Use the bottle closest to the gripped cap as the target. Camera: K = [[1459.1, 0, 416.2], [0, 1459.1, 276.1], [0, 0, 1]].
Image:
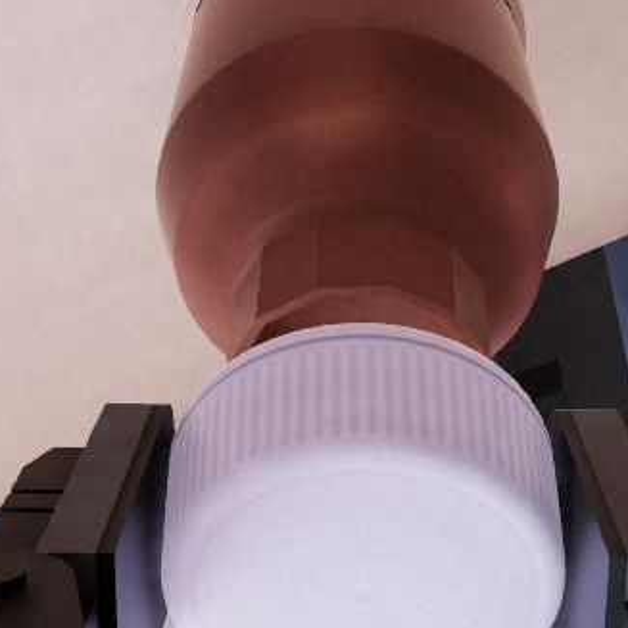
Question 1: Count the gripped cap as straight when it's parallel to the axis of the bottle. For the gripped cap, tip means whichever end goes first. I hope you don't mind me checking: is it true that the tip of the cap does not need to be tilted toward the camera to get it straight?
No
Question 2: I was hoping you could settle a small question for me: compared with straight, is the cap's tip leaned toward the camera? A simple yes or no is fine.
No
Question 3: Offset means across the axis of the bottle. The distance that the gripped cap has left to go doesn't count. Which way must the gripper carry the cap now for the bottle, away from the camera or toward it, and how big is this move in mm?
Away from the camera, 16.7 mm.
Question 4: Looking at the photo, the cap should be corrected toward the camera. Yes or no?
No
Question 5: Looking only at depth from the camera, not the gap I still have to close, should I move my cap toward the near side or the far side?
Toward the far side.
